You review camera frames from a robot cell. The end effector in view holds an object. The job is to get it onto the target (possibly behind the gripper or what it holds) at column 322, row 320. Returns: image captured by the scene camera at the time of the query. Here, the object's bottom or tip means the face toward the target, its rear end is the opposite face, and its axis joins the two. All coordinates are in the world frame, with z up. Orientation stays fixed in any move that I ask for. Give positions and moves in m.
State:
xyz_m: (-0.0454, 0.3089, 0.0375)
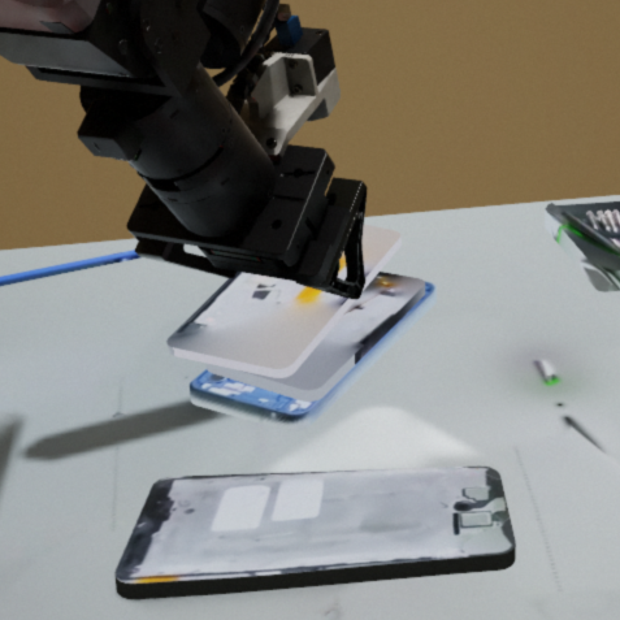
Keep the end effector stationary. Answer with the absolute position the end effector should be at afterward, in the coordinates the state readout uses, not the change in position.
(-0.0454, 0.3089, 0.0375)
